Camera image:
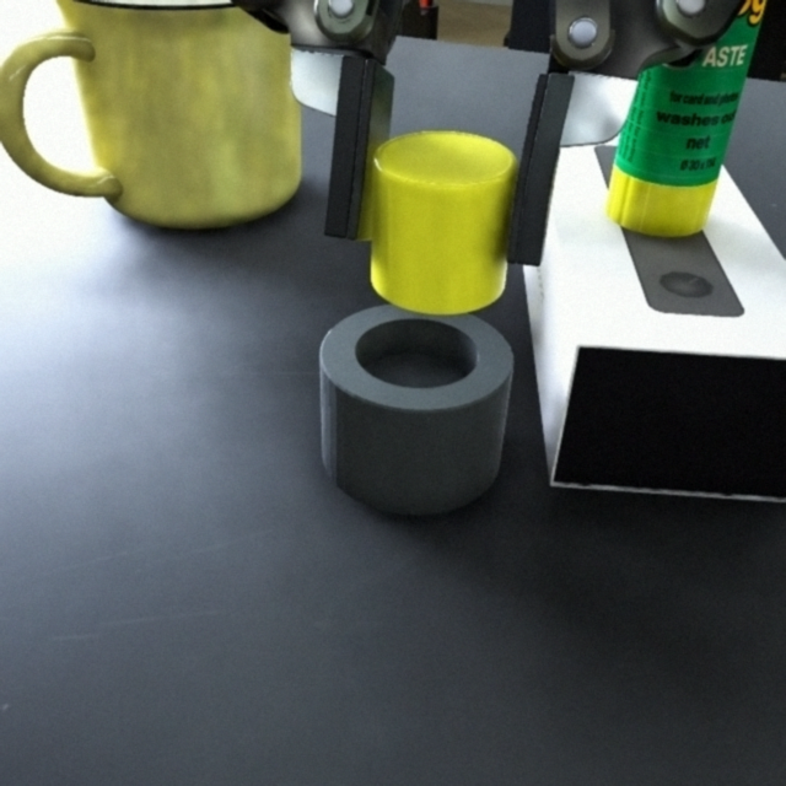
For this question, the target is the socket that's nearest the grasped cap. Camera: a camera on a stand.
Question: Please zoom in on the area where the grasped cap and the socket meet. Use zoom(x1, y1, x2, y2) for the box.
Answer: zoom(190, 80, 620, 510)
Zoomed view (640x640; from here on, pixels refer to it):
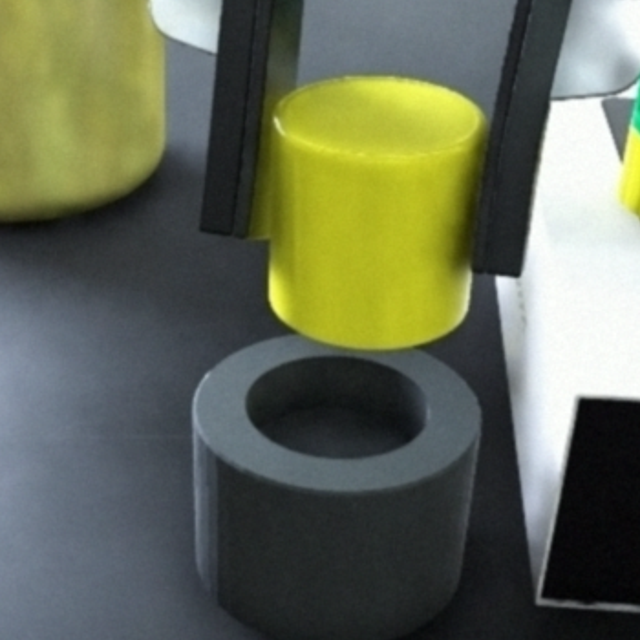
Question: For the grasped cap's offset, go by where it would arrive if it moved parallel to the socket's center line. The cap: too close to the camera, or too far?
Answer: Too close
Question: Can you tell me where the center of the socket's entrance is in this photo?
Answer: (337, 404)
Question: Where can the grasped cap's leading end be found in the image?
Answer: (368, 296)
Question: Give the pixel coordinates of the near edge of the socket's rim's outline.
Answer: (333, 458)
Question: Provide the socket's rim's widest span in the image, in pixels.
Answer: 184
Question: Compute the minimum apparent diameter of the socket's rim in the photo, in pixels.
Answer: 102
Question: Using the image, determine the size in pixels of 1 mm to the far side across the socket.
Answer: 3.3
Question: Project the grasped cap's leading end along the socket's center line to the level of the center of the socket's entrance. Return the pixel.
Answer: (358, 436)
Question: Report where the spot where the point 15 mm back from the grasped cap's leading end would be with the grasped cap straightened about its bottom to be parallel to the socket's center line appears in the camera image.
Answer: (375, 205)
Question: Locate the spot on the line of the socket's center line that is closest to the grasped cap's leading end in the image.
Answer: (345, 267)
